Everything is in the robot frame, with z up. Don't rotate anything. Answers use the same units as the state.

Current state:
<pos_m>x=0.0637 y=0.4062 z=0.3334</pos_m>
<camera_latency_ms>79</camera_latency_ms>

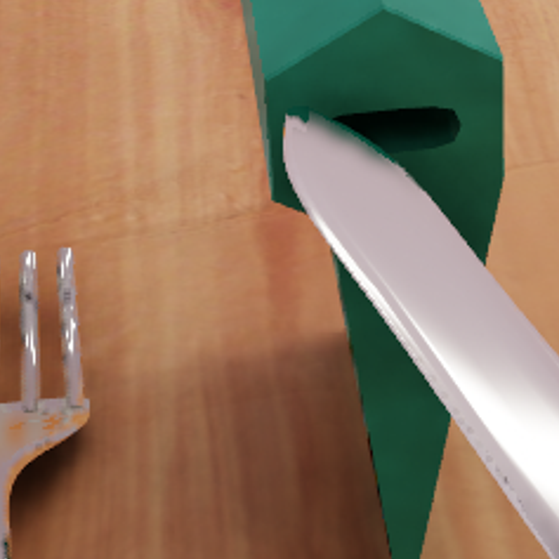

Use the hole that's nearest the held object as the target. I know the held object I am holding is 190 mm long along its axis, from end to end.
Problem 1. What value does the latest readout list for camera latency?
79 ms
